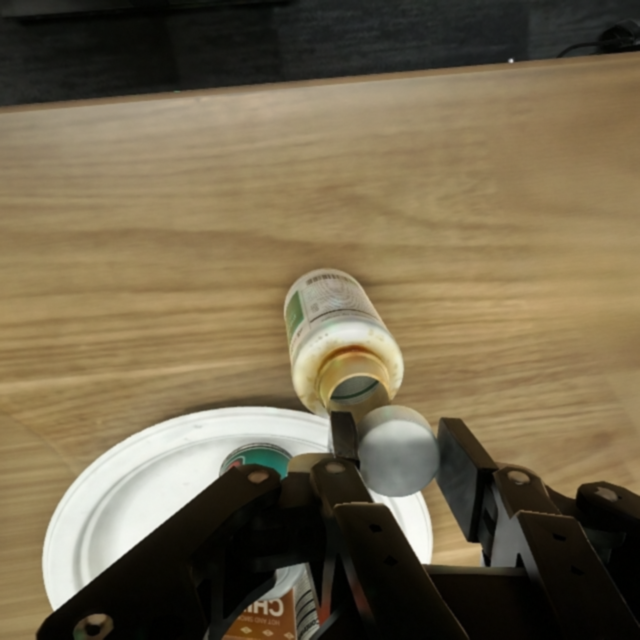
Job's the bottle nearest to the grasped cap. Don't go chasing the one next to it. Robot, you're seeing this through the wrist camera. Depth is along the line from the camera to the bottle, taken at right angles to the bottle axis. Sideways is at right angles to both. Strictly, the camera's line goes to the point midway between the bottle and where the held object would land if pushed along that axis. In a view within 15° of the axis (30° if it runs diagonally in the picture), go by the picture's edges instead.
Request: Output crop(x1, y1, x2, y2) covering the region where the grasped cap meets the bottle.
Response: crop(270, 300, 460, 490)
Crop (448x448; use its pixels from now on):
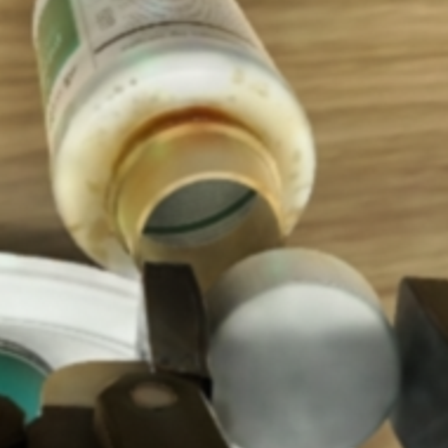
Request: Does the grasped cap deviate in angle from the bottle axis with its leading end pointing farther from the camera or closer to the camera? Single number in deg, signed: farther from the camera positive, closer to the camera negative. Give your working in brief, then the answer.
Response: If it were straight, the grasped cap would be seen about 38° from end-on
It's seen about 28° from end-on
Its back end leans 38 - 28 = 10° closer to the camera, so its leading end points farther from the camera
Final answer: 10
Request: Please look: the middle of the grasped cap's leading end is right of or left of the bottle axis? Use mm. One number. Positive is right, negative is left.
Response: 5.2
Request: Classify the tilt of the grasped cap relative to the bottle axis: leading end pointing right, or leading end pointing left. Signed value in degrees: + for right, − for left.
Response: 0
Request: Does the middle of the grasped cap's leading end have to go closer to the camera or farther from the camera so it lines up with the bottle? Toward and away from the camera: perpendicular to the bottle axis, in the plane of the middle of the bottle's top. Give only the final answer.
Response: closer
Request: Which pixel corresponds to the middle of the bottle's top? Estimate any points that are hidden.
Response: (210, 241)
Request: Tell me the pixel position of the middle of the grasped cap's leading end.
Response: (287, 339)
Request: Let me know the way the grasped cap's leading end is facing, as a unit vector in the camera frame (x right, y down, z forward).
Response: [-0.04, -0.20, 0.98]
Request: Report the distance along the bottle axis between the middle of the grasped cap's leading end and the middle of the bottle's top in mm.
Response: 7.5 mm
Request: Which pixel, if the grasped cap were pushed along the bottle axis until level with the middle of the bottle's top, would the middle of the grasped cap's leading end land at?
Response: (274, 308)
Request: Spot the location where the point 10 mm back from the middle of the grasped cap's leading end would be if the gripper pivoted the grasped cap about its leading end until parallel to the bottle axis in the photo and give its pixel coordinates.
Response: (305, 384)
